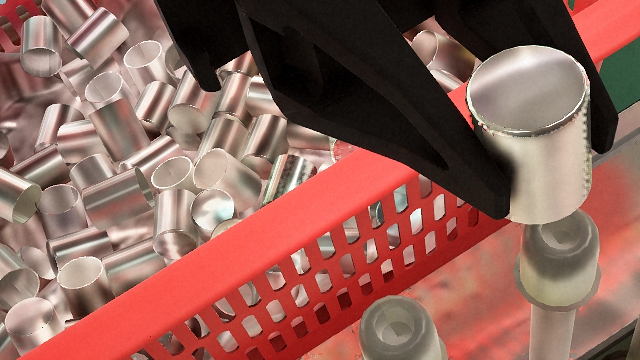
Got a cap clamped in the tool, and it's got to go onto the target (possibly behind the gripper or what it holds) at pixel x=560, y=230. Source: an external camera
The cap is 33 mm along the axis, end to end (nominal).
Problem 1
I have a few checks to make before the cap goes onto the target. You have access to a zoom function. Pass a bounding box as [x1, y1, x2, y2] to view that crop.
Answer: [320, 40, 640, 360]
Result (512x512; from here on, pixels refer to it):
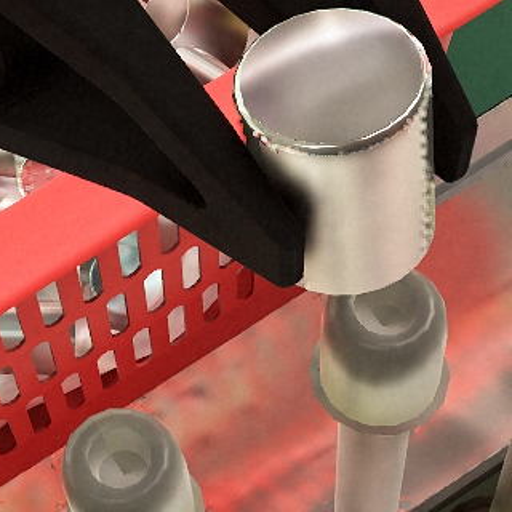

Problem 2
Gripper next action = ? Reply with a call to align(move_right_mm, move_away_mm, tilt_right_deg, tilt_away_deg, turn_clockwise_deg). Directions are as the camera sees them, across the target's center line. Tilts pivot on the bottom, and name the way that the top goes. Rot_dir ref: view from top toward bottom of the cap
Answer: align(6.6, 5.3, 4, -6, 0)

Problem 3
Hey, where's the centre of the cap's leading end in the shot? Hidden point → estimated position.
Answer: [344, 222]

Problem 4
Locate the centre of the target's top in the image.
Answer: [385, 305]

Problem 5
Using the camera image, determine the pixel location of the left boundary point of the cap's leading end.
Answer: [256, 222]

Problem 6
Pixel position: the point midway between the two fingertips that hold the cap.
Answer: [381, 209]

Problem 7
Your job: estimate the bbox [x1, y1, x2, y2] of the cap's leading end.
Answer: [256, 154, 435, 295]

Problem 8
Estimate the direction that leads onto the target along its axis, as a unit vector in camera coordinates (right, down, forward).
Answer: [0.18, 0.51, 0.84]

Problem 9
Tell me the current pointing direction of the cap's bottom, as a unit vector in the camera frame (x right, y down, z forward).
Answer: [0.23, 0.60, 0.77]

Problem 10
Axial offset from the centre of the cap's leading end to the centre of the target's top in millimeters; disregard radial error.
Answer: 34.9 mm

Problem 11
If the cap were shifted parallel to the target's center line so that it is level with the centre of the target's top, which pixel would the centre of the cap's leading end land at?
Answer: [342, 331]
